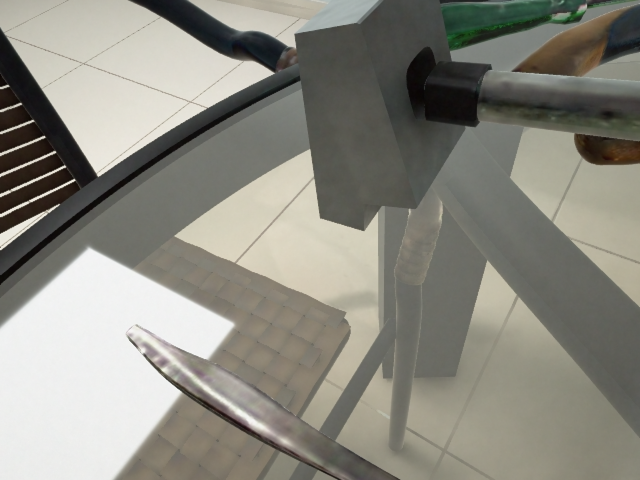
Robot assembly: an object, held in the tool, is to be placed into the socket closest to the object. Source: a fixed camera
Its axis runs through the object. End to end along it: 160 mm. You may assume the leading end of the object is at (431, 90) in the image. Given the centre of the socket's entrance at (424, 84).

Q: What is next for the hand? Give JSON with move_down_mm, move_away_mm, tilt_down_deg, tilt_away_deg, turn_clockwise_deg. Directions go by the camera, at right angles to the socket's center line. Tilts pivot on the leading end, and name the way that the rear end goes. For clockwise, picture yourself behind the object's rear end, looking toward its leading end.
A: {"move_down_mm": -1.9, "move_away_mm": -0.6, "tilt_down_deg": -9, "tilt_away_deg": -7, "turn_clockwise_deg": 0}
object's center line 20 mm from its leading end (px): (506, 98)
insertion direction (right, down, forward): [-0.78, -0.13, 0.61]
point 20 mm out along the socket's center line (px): (497, 78)
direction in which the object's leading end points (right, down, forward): [-0.85, -0.24, 0.47]
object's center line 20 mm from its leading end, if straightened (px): (505, 86)
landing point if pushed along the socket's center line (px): (425, 91)
